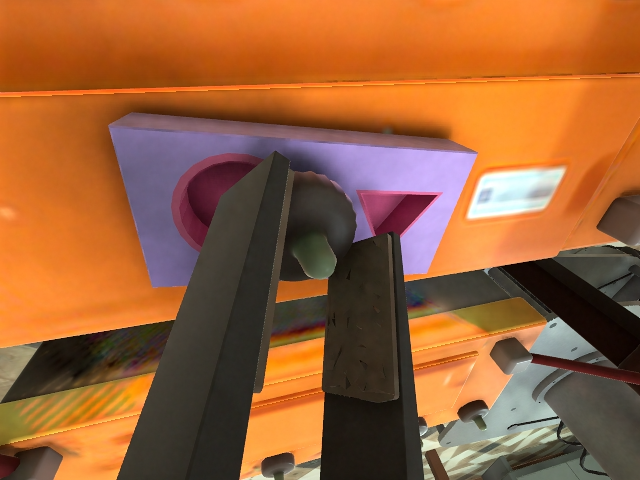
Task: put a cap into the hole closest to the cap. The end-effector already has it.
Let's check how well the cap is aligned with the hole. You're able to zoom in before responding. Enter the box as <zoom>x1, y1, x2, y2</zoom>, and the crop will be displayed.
<zoom>120, 40, 460, 380</zoom>
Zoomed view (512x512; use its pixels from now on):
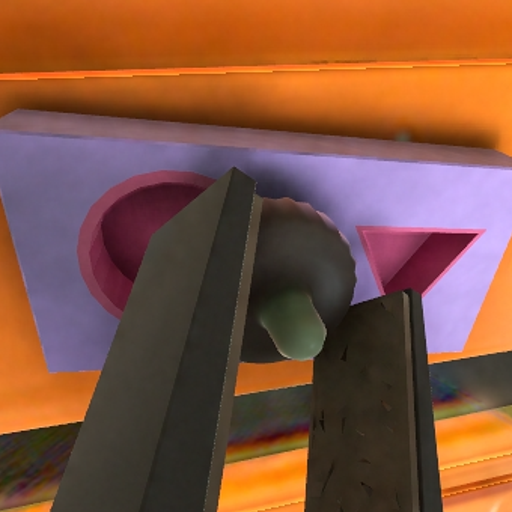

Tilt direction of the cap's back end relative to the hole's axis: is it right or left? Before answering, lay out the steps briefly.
Leading end at [266, 275]
20 mm back along its center line: [298, 331]
If it were straight, that would be at [283, 331]
The difference has a component of 15.5 px right
At about 5.57 px/mm, that's 15.5 / 5.57 = 2.8 mm
Its back end leans asin(2.8 / 20) = 8° that way, so its leading end points left
=> right

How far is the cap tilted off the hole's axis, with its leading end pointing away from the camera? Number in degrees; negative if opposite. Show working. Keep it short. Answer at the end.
Leading end at [266, 275]
20 mm back along its center line: [298, 331]
If it were straight, that would be at [283, 331]
The difference has a component of 2.7 px away from the camera
At about 4.41 px/mm, that's 2.7 / 4.41 = 0.6 mm
Its back end leans asin(0.6 / 20) = 2° that way, so its leading end points toward the camera
=> -2

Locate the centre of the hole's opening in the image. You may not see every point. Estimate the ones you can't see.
[180, 263]

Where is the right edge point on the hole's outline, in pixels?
[262, 255]

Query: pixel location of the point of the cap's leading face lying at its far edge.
[269, 338]

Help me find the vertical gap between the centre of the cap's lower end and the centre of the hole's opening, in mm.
11.4 mm

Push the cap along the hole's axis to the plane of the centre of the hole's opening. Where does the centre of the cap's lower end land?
[259, 251]

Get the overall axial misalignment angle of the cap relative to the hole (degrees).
8°
